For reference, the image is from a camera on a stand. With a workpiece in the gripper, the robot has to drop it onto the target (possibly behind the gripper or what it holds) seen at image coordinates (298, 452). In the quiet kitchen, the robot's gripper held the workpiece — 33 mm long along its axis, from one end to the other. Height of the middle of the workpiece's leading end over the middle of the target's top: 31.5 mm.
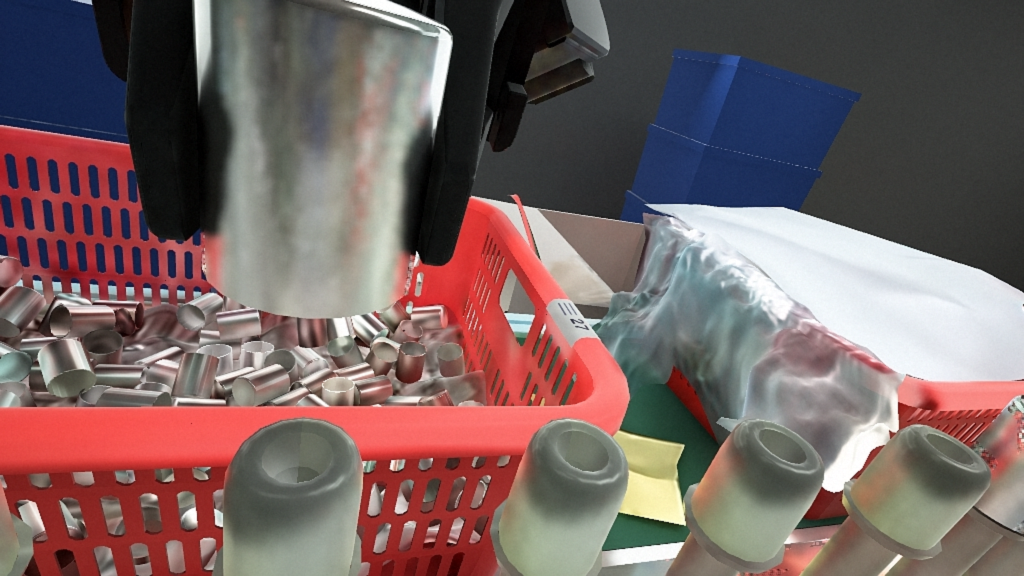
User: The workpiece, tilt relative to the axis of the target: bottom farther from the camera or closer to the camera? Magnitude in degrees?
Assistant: farther, 2°
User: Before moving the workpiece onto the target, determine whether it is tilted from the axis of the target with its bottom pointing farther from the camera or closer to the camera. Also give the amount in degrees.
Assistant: farther, 2°
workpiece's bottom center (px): [314, 266]
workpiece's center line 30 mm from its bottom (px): [333, 17]
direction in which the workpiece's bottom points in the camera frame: [-0.24, 0.86, 0.44]
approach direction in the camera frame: [-0.23, 0.88, 0.42]
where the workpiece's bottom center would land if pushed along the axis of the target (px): [302, 442]
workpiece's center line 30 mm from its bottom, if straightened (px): [332, 17]
